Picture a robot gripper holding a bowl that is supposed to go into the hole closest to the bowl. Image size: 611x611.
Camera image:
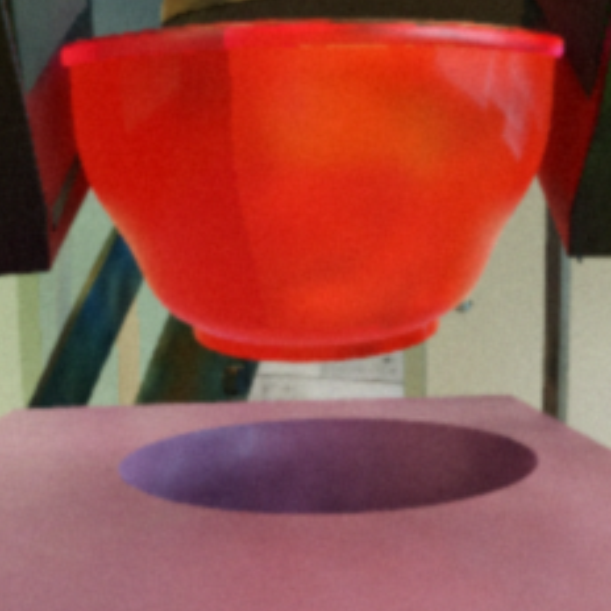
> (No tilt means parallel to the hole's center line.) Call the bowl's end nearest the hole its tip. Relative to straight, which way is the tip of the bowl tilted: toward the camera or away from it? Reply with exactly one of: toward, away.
away
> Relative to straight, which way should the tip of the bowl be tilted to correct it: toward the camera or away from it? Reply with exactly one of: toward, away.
toward
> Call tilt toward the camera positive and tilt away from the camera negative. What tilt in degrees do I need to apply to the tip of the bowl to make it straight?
+13°
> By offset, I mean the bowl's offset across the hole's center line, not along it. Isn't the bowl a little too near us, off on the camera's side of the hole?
Yes
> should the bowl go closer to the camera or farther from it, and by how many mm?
farther from the camera, 3.3 mm
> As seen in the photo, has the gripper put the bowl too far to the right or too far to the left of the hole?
It has put it too far to the left.
